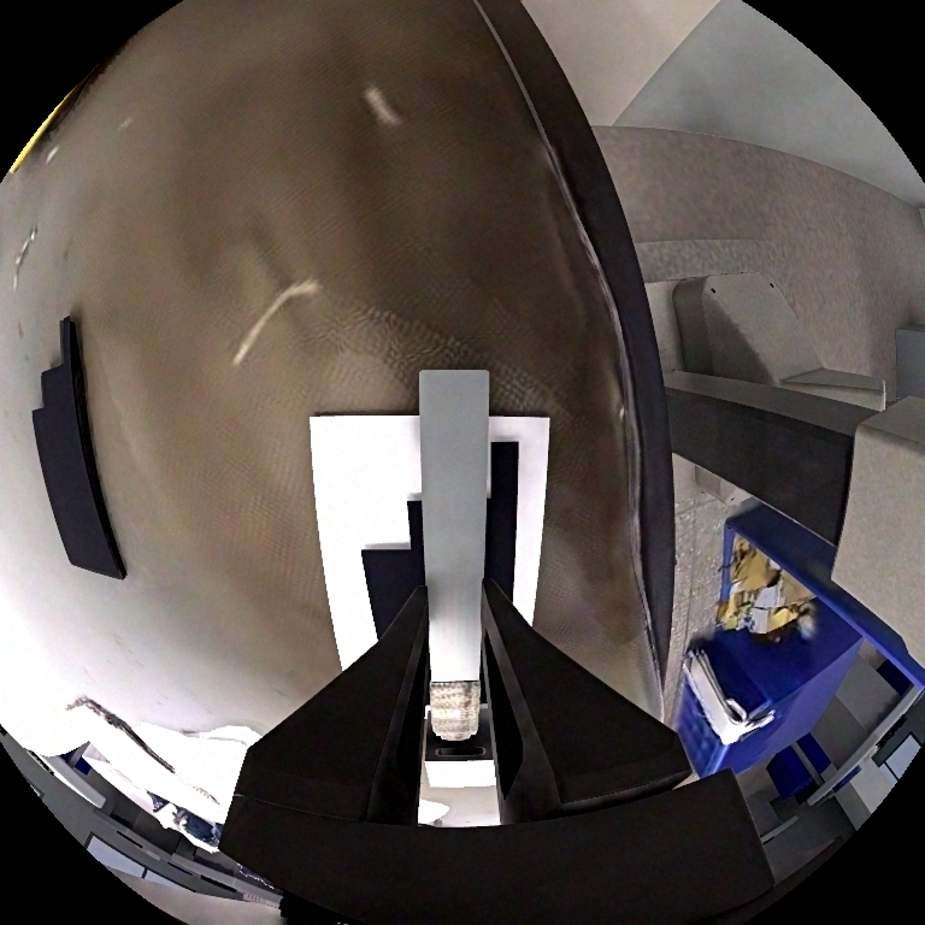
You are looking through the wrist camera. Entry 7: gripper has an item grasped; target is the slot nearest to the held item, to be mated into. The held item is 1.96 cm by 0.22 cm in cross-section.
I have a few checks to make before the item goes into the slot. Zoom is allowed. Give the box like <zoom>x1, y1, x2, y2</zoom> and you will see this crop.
<zoom>390, 660, 530, 800</zoom>
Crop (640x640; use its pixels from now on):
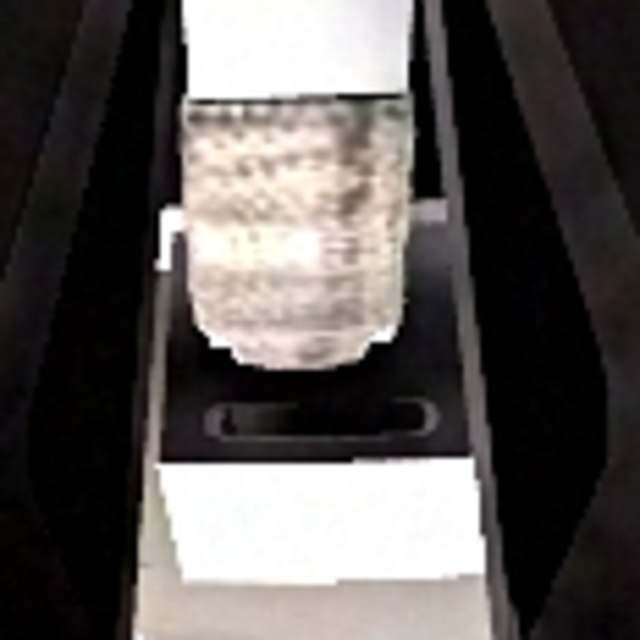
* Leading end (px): (299, 360)
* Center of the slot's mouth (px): (321, 420)
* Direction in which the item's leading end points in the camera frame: [-0.01, 0.96, 0.29]
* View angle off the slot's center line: 29°
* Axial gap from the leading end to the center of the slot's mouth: 16.3 mm
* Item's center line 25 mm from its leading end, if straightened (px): (289, 222)
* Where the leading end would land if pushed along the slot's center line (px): (305, 434)
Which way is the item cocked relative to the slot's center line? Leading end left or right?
Left
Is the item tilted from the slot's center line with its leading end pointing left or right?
Left
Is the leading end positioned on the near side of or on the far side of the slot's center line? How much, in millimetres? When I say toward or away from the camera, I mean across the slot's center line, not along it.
1.7 mm to the near side
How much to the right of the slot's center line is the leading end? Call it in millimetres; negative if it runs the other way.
-1.8
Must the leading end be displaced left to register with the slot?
No
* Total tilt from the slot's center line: 2°
